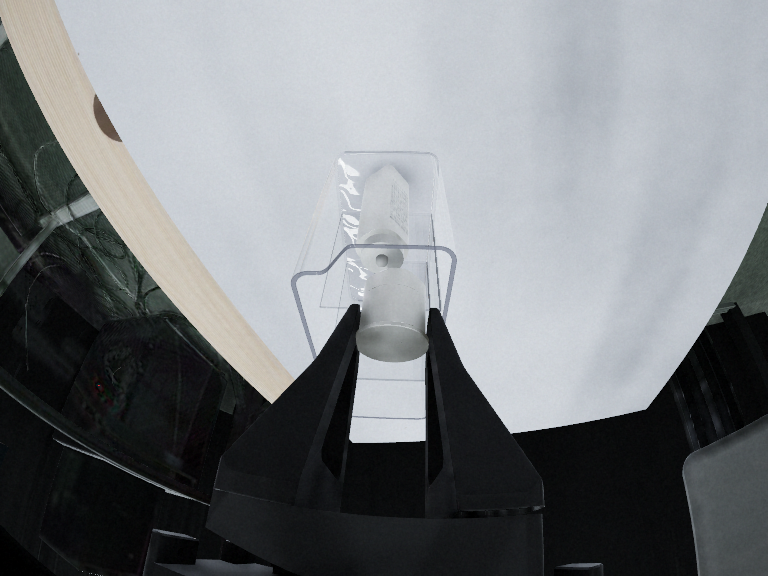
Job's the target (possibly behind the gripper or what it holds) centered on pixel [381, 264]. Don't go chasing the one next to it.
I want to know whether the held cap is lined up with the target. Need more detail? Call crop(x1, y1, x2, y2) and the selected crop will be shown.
crop(340, 240, 470, 370)
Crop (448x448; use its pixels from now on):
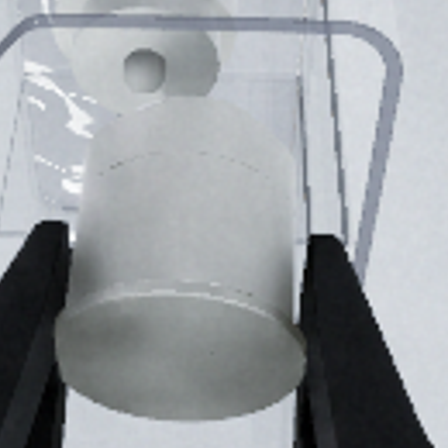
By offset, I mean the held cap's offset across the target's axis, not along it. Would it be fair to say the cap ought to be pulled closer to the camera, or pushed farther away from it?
pushed
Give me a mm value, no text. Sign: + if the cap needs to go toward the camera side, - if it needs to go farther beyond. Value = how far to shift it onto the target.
-2.3
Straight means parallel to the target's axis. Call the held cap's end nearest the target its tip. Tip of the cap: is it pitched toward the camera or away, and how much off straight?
Toward, 4.4°
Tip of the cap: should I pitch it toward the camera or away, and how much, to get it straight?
Away, 4.4°
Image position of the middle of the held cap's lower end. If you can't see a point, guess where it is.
(189, 166)
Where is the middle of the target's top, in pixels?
(143, 85)
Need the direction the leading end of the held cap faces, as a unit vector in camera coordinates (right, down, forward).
[0.07, -0.78, 0.63]
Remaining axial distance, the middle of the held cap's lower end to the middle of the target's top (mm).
15.5 mm
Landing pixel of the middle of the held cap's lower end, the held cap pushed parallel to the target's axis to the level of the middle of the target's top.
(193, 75)
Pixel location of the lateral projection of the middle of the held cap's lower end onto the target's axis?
(135, 176)
